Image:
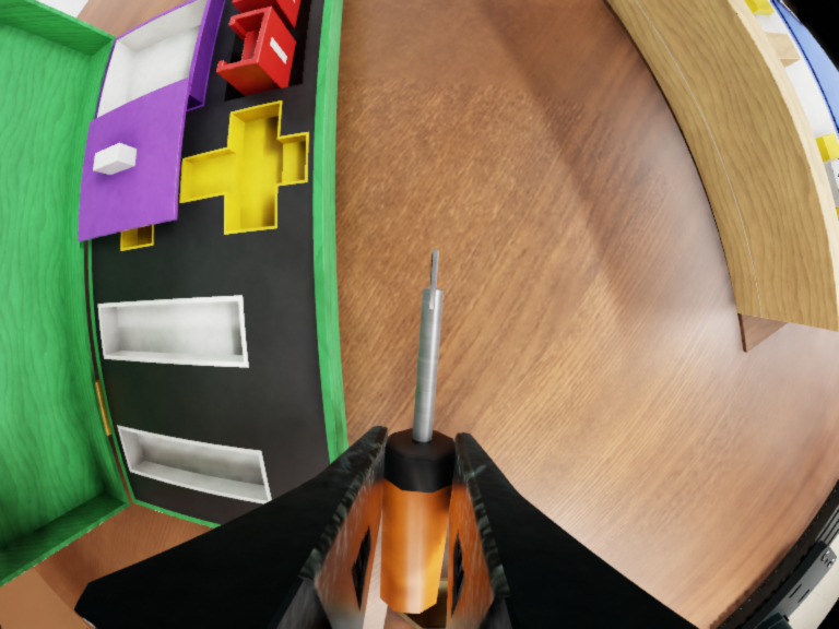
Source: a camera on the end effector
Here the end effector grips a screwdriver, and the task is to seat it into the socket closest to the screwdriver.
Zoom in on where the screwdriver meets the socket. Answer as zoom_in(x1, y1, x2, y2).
zoom_in(270, 359, 540, 629)
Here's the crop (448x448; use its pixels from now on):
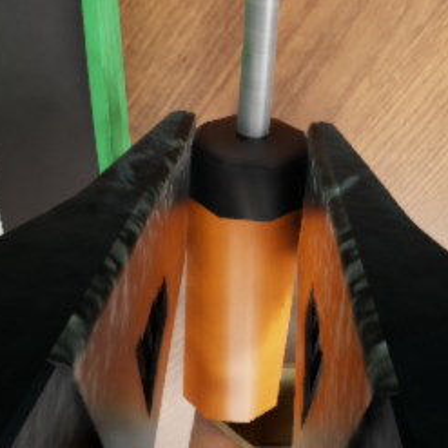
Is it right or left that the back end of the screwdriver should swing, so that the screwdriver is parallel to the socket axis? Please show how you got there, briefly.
Leading end at [230, 391]
50 mm back along its center line: [247, 190]
If it were straight, that would be at [216, 192]
The difference has a component of 31.0 px right
At about 6.26 px/mm, that's 31.0 / 6.26 = 5.0 mm
Its back end leans asin(5.0 / 50) = 6° that way, so its leading end points left
Answer: left
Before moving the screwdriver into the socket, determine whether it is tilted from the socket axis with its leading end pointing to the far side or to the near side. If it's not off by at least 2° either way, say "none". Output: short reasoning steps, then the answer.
Leading end at [230, 391]
50 mm back along its center line: [247, 190]
If it were straight, that would be at [216, 192]
The difference has a component of 1.8 px to the far side
At about 3.13 px/mm, that's 1.8 / 3.13 = 0.6 mm
Its back end leans asin(0.6 / 50) = 1° that way, so its leading end points to the near side
Answer: none
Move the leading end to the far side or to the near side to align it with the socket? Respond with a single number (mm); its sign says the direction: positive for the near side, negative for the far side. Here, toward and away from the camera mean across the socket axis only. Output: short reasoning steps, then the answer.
Leading end at [230, 391], socket at [278, 405]
Gap along the axis ≈ 1.7 mm
Pushed straight in, it lands at [231, 396]
Its miss has a component of 10.5 px to the far side
Scale that way ≈ 3.54 px/mm
Offset = 10.5 / 3.54 = 3.0 mm
Answer: 3.0
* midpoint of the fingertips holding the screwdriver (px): [251, 144]
